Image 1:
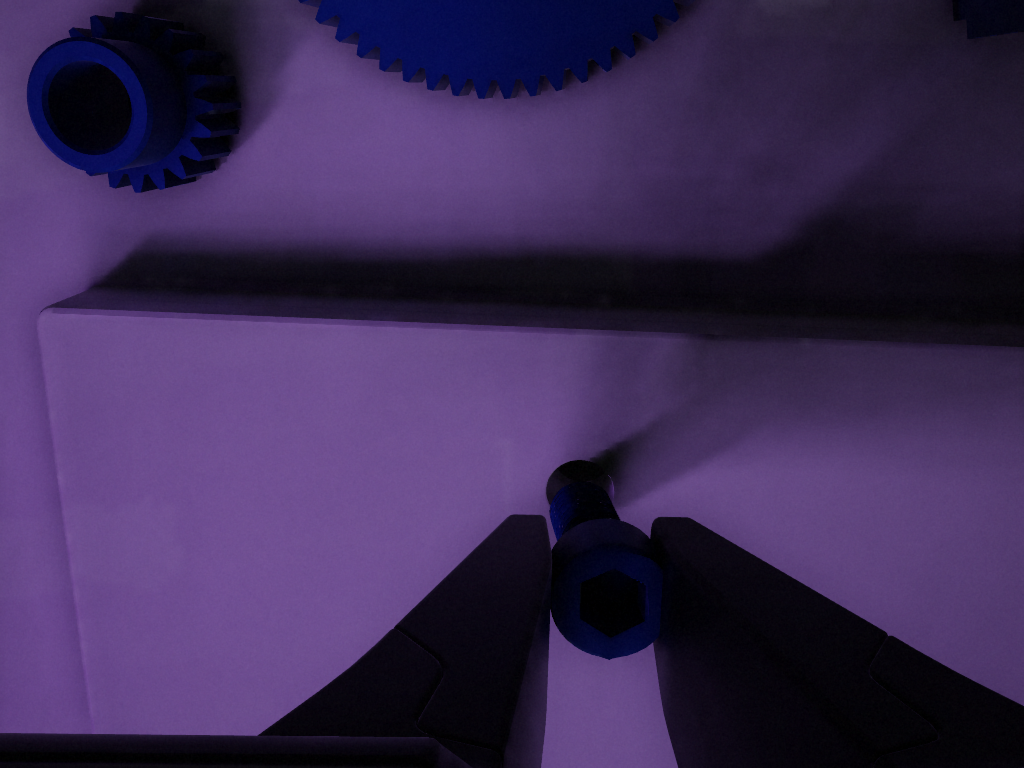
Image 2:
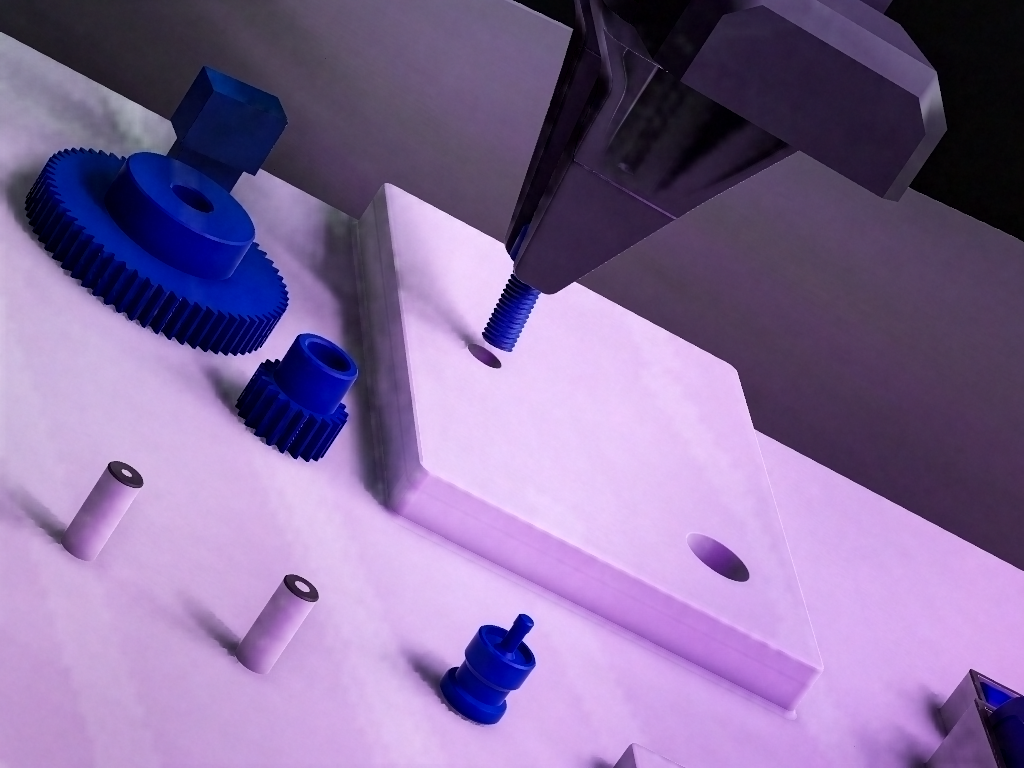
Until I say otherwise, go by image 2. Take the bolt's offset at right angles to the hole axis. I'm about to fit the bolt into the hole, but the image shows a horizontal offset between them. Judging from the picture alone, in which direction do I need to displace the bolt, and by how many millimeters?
Left, 0.6 mm.
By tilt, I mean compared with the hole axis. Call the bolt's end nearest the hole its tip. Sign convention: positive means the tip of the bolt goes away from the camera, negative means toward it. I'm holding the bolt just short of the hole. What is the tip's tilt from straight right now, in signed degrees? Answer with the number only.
-3
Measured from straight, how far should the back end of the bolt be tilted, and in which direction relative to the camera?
3°, toward the camera
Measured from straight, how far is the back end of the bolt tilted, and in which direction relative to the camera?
3°, away from the camera
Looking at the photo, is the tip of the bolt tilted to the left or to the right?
To the right.
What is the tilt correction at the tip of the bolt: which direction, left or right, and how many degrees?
Left, 7°
